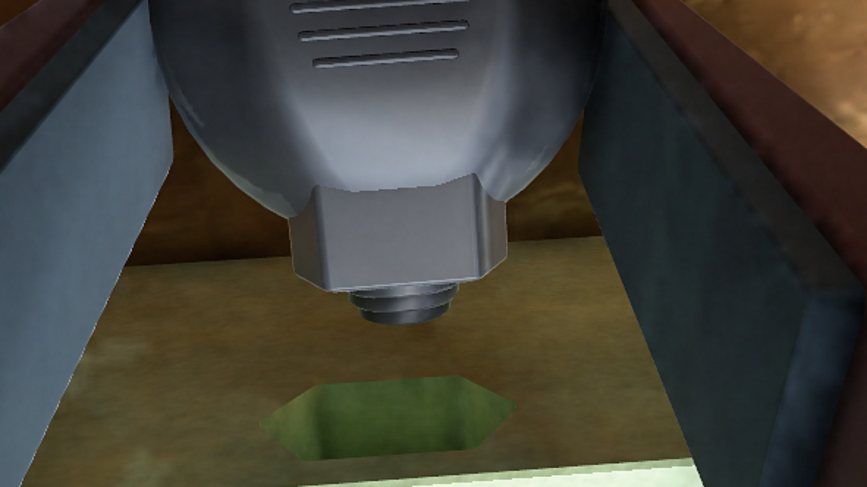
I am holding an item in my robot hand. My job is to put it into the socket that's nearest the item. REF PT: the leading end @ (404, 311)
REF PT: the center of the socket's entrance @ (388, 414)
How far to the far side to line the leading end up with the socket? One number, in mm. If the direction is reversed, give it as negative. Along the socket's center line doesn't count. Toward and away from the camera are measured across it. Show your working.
Leading end at (404, 311), socket at (388, 414)
Gap along the axis ≈ 9.2 mm
Pushed straight in, it lands at (409, 393)
Its miss has a component of 19.5 px to the far side
Scale that way ≈ 3.51 px/mm
Offset = 19.5 / 3.51 = 5.6 mm
Answer: -5.6
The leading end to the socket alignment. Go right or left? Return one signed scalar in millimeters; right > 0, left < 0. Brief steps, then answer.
Leading end at (404, 311), socket at (388, 414)
Gap along the axis ≈ 9.2 mm
Pushed straight in, it lands at (409, 393)
Its miss has a component of 22.9 px right
Scale that way ≈ 9.45 px/mm
Offset = 22.9 / 9.45 = 2.4 mm
Answer: -2.4
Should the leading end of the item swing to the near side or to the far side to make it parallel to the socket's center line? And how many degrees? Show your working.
If it were straight, the item would be seen about 74° from end-on
It's seen about 72° from end-on
Its tail end leans 74 - 72 = 2° to the near side, so its leading end points to the far side
Answer: 2° to the near side
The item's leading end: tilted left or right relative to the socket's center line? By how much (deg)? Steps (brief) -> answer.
Leading end at (404, 311)
30 mm back along its center line: (382, 22)
If it were straight, that would be at (386, 22)
The difference has a component of 4.6 px left
At about 10.11 px/mm, that's 4.6 / 10.11 = 0.5 mm
Its tail end leans asin(0.5 / 30) = 1° that way, so its leading end points right
Answer: 1° right
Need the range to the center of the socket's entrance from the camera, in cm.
10.5 cm
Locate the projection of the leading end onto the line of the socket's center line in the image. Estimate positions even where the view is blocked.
(382, 328)
